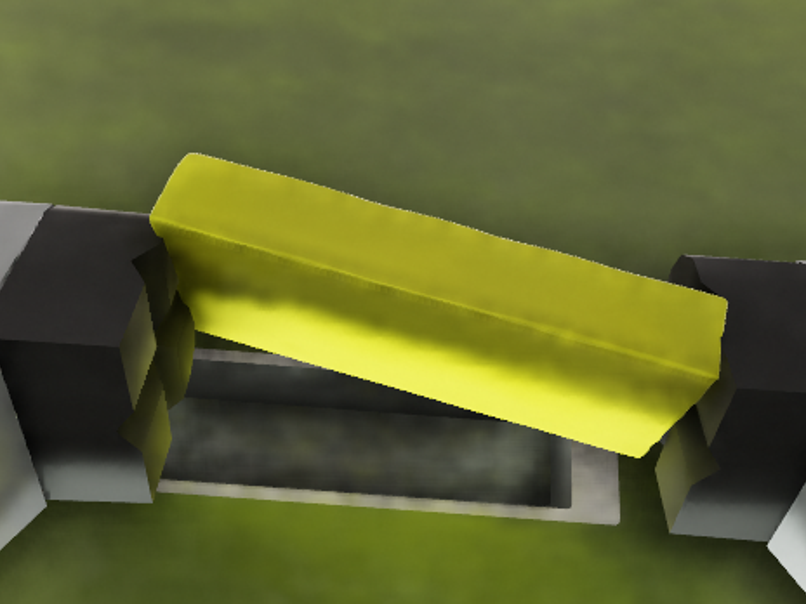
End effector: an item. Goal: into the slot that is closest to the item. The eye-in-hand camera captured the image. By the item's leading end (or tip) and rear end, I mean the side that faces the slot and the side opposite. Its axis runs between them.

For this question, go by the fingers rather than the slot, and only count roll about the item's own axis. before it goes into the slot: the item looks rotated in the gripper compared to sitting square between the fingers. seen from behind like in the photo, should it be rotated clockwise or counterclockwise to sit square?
counterclockwise
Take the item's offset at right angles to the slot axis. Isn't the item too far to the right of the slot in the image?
Yes
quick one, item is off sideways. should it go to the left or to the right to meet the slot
to the left
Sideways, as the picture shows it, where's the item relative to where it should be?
Too far right
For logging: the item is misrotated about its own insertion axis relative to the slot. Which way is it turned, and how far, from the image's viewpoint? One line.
clockwise 12 degrees
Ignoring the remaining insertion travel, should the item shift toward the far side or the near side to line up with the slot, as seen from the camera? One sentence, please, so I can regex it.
It should shift toward the near side.
